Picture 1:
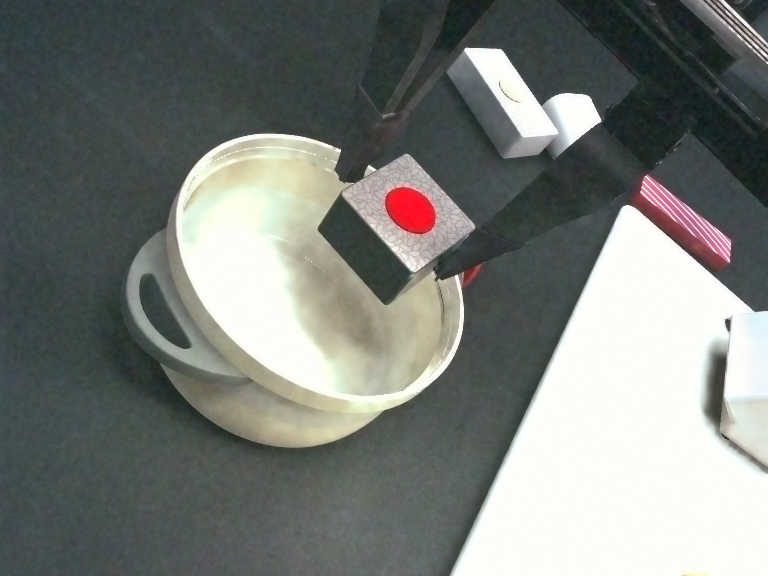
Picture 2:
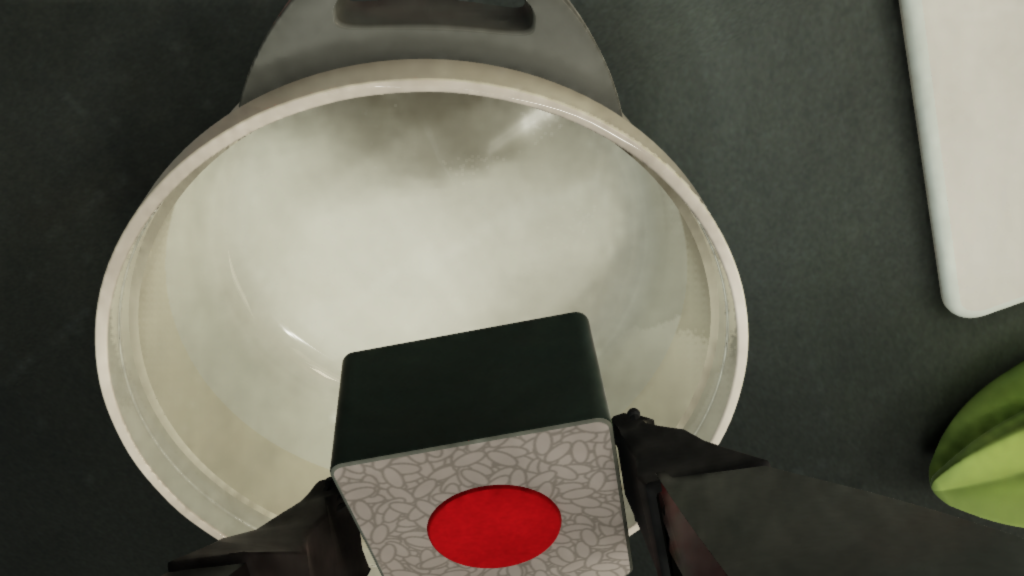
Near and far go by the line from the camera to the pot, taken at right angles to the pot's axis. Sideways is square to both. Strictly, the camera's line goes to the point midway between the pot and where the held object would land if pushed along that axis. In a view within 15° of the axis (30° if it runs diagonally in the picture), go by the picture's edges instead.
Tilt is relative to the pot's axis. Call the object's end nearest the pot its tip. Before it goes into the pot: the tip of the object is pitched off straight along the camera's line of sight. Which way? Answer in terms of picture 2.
Toward the lens
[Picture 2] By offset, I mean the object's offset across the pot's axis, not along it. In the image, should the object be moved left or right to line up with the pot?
Left
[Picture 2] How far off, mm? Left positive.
-9 mm
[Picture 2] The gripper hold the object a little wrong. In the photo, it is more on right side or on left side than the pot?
Right side
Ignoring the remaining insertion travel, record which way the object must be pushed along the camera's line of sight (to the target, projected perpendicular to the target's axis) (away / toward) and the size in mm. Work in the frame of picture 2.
Away, 9 mm
